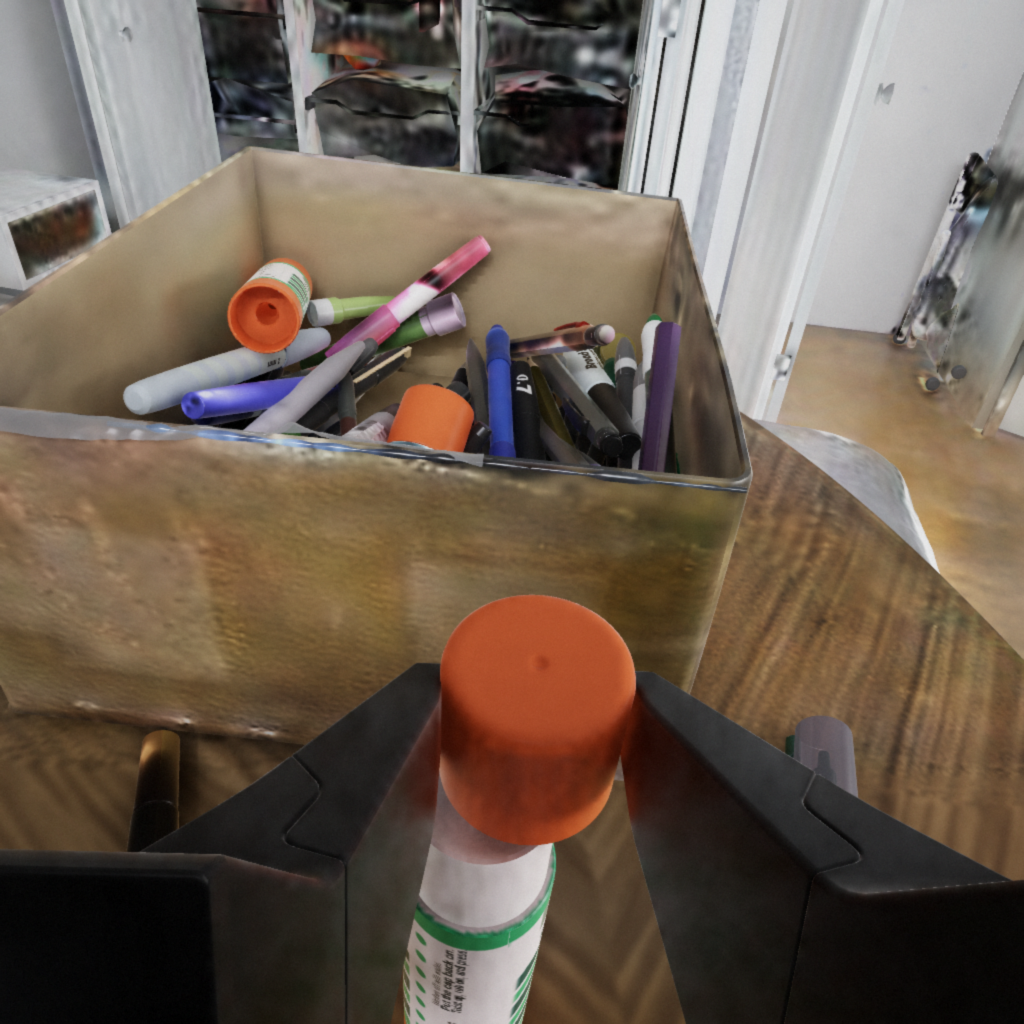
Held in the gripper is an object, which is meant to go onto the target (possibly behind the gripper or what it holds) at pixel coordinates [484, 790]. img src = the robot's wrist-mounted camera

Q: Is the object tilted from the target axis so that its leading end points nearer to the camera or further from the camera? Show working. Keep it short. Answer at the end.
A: Leading end at (526, 761)
20 mm back along its center line: (537, 676)
If it were straight, that would be at (539, 672)
The difference has a component of 4.4 px nearer to the camera
At about 5.91 px/mm, that's 4.4 / 5.91 = 0.7 mm
Its rear end leans asin(0.7 / 20) = 2° that way, so its leading end points further from the camera
Final answer: Further
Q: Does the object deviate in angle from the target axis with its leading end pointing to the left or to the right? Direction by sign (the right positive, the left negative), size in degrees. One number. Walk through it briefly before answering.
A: Leading end at (526, 761)
20 mm back along its center line: (537, 676)
If it were straight, that would be at (539, 672)
The difference has a component of 2.1 px to the left
At about 7.6 px/mm, that's 2.1 / 7.6 = 0.3 mm
Its rear end leans asin(0.3 / 20) = 1° that way, so its leading end points to the right
Final answer: 1
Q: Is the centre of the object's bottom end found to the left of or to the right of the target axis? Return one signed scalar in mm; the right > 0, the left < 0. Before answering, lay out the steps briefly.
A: Leading end at (526, 761), target at (484, 790)
Gap along the axis ≈ 5.6 mm
Pushed straight on, it lands at (523, 782)
Its miss has a component of 37.2 px to the right
Scale that way ≈ 6.6 px/mm
Offset = 37.2 / 6.6 = 5.6 mm
Final answer: 5.6
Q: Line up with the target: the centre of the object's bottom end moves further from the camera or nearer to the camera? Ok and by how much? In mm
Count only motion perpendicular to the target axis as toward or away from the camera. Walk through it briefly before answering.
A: Leading end at (526, 761), target at (484, 790)
Gap along the axis ≈ 5.6 mm
Pushed straight on, it lands at (523, 782)
Its miss has a component of 13.0 px further from the camera
Scale that way ≈ 5.91 px/mm
Offset = 13.0 / 5.91 = 2.2 mm
Final answer: 2.2 mm nearer
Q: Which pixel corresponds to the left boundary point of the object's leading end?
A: (440, 750)
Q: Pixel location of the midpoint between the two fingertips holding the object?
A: (529, 703)
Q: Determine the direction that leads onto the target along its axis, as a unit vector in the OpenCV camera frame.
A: [-0.08, 0.78, 0.62]
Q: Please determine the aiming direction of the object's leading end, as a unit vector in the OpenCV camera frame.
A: [-0.06, 0.76, 0.64]
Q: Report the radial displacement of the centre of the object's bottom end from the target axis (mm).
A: 6.0
